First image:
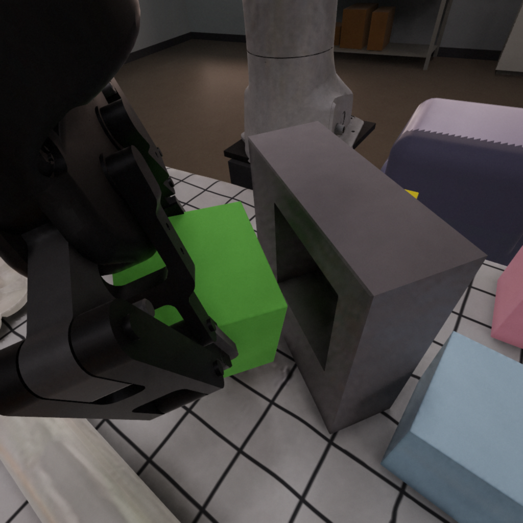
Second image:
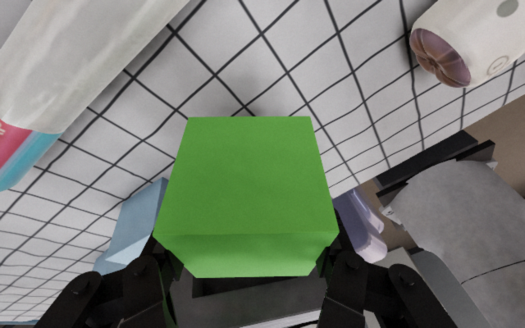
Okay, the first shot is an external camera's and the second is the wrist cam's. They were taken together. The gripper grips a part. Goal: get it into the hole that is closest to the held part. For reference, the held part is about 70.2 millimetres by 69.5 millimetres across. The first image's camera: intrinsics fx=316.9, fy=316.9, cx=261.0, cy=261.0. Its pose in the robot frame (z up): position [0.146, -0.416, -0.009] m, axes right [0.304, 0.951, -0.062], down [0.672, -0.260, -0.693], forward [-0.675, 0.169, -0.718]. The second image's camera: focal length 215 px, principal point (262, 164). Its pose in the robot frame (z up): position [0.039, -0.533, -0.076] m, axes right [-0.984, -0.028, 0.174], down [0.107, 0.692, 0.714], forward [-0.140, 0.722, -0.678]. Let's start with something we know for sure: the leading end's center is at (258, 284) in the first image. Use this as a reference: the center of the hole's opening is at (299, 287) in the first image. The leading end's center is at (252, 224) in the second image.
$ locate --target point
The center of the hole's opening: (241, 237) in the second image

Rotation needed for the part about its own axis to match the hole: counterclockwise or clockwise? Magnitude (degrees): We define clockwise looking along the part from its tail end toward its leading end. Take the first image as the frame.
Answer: 9 degrees counterclockwise
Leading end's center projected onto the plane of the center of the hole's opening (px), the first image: (292, 273)
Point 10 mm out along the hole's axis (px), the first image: (283, 293)
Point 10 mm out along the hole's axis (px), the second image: (239, 231)
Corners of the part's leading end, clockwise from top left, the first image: (240, 200), (288, 306), (274, 361), (240, 271)
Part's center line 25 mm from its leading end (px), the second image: (251, 207)
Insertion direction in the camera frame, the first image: [0.94, -0.29, 0.20]
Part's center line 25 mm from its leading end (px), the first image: (216, 295)
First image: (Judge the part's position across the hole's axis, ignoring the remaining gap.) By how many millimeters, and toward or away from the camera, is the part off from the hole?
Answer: 5 mm away from the camera.
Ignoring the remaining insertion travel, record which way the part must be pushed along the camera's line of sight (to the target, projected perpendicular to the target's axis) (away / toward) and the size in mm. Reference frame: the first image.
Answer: Toward, 5 mm
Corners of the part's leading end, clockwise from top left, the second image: (210, 184), (295, 183), (308, 276), (195, 278)
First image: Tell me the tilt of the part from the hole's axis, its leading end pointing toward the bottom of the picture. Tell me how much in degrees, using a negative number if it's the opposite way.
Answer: 3
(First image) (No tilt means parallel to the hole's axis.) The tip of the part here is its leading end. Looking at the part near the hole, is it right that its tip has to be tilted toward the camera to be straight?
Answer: Yes
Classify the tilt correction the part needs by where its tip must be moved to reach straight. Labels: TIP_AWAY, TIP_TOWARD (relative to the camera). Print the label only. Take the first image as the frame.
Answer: TIP_TOWARD
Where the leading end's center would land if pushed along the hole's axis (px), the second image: (254, 237)
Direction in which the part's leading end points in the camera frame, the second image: [-0.01, 0.63, 0.77]
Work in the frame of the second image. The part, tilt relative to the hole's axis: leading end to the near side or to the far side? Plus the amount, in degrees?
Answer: 4 degrees to the far side
